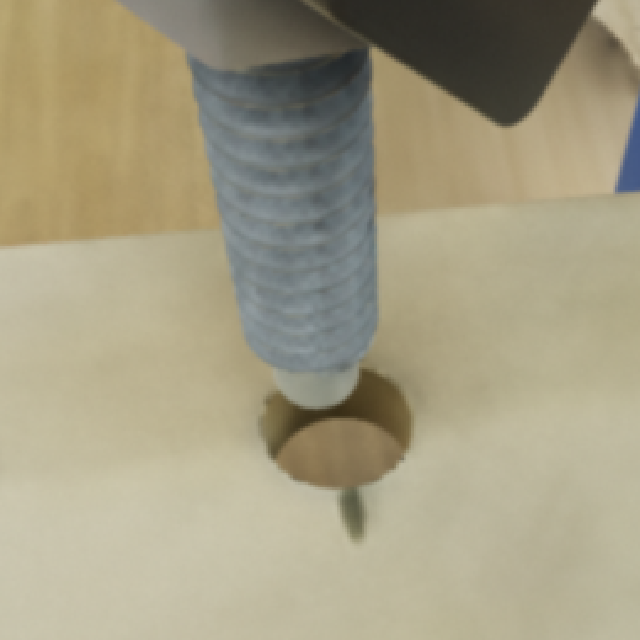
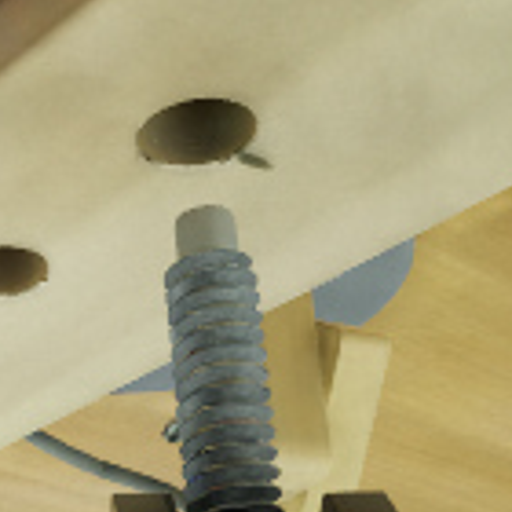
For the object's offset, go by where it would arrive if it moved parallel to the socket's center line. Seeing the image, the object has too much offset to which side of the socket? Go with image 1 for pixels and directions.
The left
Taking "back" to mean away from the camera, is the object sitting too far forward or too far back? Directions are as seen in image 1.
too far forward
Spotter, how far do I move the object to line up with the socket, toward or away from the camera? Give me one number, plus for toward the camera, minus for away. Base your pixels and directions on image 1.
-1.6 mm
